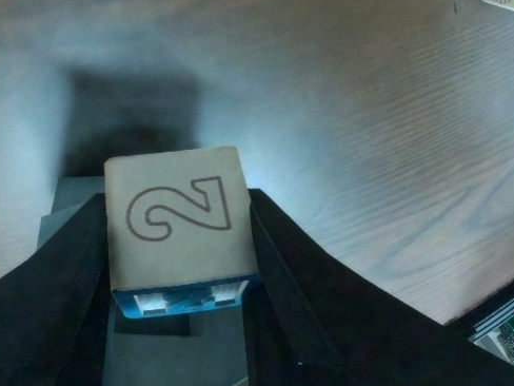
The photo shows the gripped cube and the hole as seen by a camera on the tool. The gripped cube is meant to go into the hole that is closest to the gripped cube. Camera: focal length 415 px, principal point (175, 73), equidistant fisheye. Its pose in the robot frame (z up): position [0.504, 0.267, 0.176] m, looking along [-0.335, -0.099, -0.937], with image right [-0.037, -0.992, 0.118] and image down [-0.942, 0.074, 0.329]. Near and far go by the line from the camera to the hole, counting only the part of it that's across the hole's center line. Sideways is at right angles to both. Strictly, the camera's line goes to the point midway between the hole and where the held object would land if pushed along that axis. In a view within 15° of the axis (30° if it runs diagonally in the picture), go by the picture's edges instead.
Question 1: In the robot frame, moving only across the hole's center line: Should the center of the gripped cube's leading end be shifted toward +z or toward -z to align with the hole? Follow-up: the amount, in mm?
-z, 2.2 mm
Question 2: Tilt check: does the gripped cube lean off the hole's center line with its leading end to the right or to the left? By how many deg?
right, 9 deg
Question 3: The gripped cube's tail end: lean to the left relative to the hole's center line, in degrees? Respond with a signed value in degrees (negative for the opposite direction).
9
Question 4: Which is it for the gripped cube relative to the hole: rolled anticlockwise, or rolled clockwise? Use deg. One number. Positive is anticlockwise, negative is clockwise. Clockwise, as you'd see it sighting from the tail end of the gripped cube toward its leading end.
6
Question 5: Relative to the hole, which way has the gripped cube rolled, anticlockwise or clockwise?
anticlockwise
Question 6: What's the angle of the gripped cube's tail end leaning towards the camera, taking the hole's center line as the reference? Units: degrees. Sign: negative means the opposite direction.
10
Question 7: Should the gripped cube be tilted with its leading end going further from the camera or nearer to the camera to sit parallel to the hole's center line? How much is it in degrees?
nearer, 10 deg
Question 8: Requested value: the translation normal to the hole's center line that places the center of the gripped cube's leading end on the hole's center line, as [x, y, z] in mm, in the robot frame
[0.7, -1.0, -2.2]
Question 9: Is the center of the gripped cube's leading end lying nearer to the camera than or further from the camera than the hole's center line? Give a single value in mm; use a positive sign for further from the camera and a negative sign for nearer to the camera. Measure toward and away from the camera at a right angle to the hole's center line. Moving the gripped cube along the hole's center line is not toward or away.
-2.5
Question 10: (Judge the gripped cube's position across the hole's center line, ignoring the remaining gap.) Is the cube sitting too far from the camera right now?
No
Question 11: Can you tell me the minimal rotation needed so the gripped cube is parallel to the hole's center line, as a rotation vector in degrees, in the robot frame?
[6, 3, -12]
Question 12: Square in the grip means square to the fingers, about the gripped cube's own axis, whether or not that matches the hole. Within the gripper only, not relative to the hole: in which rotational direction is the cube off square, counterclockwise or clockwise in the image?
Counterclockwise
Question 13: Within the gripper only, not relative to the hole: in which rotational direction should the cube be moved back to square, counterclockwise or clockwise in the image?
Clockwise
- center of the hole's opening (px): (156, 291)
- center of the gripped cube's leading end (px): (179, 258)
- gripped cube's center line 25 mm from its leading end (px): (180, 221)
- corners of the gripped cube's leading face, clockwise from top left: (119, 213), (224, 202), (245, 304), (127, 319)
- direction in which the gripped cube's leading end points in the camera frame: [0.00, 0.69, 0.72]
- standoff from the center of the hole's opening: 36.4 mm
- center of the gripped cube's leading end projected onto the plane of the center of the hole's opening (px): (154, 298)
